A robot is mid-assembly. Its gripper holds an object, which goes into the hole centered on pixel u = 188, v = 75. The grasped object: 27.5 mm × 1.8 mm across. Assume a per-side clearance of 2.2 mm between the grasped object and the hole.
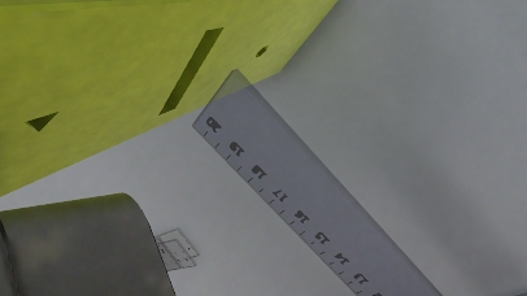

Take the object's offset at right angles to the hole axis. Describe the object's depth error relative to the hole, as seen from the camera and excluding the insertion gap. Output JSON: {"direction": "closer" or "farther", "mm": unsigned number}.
{"direction": "farther", "mm": 12.3}
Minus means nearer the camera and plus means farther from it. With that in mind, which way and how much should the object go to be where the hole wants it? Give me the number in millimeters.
-12.3 mm
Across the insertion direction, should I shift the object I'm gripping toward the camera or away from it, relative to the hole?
I should shift it toward the camera.
